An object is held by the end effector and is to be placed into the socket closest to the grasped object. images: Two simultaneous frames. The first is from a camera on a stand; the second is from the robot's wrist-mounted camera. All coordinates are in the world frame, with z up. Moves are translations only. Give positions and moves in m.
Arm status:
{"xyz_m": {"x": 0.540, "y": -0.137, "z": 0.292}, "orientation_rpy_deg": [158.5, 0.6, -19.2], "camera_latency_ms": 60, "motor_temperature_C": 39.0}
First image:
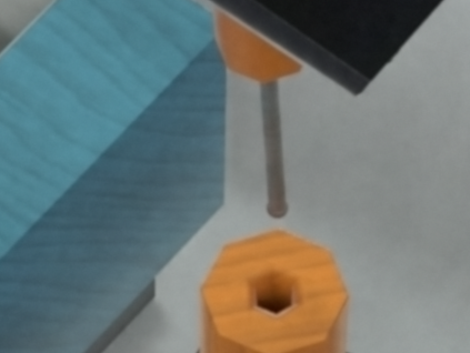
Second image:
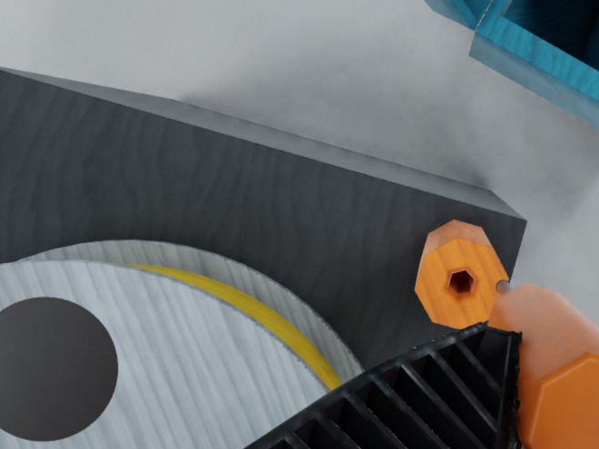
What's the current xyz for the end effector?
{"x": 0.540, "y": -0.137, "z": 0.292}
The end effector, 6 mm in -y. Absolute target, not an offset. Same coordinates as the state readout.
{"x": 0.540, "y": -0.143, "z": 0.292}
